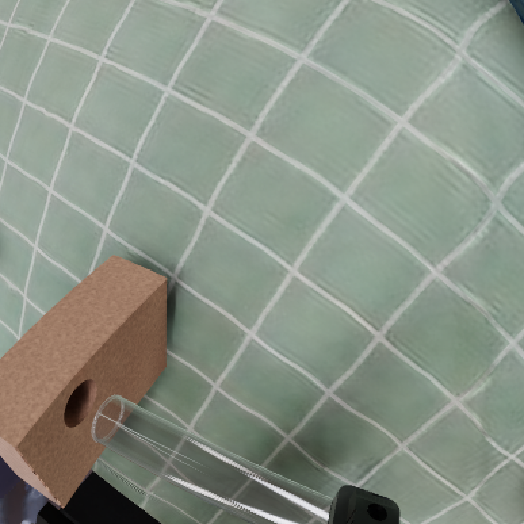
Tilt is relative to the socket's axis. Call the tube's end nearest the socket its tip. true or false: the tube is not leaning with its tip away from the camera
false
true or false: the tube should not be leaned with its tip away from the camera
true
